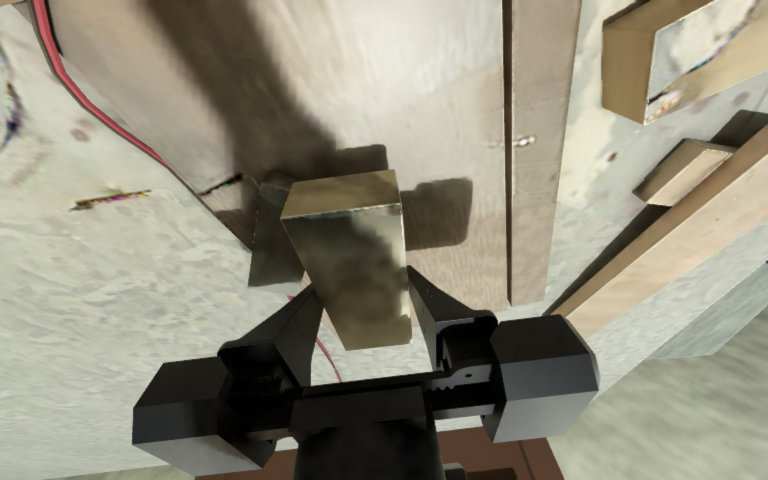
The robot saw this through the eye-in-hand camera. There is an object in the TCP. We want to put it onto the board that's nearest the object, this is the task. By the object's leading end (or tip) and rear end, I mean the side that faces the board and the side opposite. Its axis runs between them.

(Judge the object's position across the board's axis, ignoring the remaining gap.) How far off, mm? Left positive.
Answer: 9.2 mm
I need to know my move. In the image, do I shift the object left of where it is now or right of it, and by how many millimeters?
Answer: Right of it, 9.2 mm
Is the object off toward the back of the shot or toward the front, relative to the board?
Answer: Toward the back
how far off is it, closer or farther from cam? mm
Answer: farther, 8.9 mm
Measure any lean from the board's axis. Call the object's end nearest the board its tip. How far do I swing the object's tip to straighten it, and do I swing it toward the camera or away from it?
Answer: 2°, away from the camera
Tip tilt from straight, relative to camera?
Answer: 2° toward the camera.
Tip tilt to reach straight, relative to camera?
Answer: 2° away from the camera.
